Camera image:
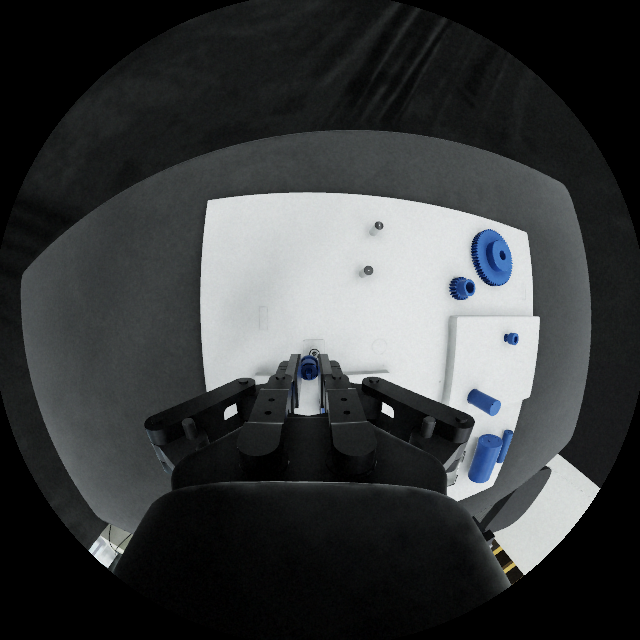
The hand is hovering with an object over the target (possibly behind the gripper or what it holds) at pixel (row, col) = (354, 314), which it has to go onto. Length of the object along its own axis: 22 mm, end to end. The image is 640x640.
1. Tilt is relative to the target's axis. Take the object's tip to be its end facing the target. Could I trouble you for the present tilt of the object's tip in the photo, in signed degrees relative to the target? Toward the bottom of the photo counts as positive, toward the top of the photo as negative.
-7°

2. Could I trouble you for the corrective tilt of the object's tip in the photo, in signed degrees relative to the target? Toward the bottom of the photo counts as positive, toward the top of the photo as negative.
+7°

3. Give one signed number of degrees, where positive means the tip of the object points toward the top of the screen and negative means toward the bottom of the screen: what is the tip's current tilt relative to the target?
7

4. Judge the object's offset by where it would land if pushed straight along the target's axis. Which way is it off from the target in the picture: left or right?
Left

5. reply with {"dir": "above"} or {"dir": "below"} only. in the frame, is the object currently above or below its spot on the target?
{"dir": "below"}
